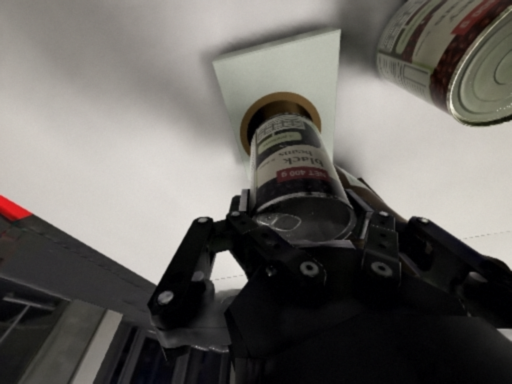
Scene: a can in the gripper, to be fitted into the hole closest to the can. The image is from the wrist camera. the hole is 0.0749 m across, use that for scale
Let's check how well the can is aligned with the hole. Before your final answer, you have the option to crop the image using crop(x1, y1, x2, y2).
crop(160, 50, 390, 280)
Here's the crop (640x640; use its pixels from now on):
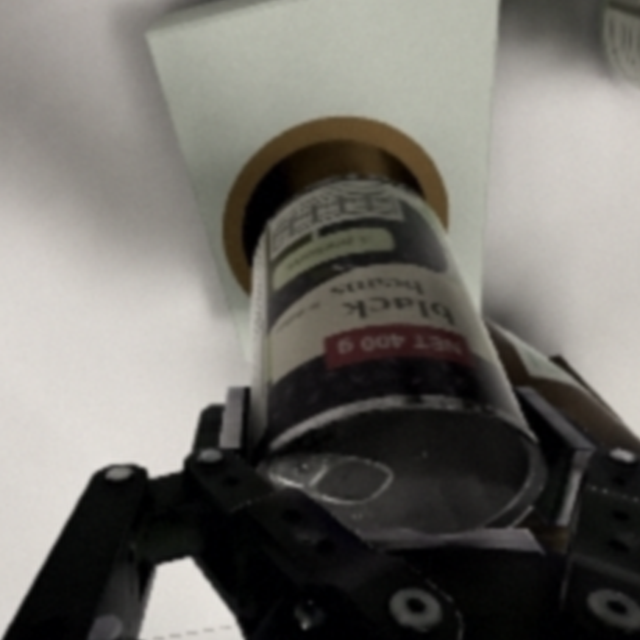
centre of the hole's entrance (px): (334, 236)
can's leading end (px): (347, 263)
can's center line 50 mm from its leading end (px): (363, 351)
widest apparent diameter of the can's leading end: 190 px
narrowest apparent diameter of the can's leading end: 157 px
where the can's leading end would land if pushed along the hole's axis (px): (343, 243)
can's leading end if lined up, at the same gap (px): (337, 256)
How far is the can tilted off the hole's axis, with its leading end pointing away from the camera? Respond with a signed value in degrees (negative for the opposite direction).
-5
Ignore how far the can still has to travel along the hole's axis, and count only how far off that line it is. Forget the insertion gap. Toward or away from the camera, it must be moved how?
Toward the camera
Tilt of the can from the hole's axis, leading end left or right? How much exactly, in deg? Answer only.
0°
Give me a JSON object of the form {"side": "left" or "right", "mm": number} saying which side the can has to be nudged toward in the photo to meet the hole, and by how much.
{"side": "left", "mm": 3.3}
